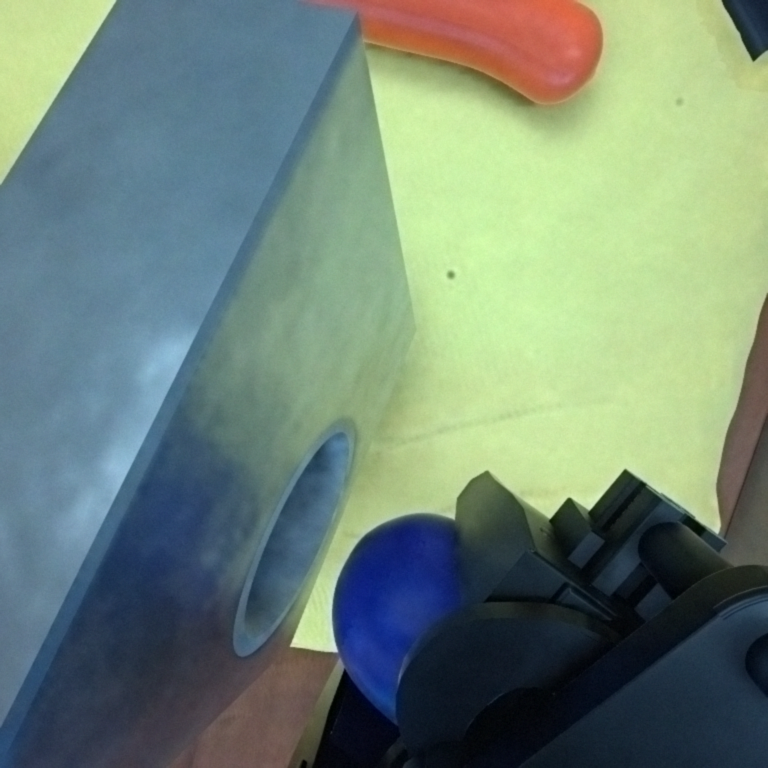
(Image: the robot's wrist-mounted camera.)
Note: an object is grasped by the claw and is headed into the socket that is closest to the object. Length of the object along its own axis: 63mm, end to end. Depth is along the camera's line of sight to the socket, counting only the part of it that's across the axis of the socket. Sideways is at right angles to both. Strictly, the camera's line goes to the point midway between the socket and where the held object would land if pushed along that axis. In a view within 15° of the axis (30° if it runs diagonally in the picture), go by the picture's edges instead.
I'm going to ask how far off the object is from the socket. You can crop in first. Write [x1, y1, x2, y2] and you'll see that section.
[160, 400, 490, 730]
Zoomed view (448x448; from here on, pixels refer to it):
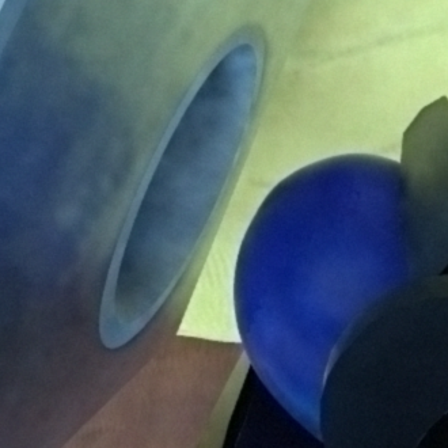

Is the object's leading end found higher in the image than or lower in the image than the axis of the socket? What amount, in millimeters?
lower, 0.1 mm

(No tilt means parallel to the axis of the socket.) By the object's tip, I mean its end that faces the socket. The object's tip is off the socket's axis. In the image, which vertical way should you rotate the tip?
Down

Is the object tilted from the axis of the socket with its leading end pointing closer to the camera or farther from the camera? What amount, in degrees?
closer, 20.8°

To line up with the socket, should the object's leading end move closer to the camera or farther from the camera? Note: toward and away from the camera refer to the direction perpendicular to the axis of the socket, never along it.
closer

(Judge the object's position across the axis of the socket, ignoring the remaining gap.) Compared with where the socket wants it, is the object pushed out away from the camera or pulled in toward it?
Pushed out
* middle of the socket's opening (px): (197, 175)
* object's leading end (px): (262, 206)
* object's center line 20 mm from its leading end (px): (363, 287)
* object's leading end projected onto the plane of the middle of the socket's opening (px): (208, 181)
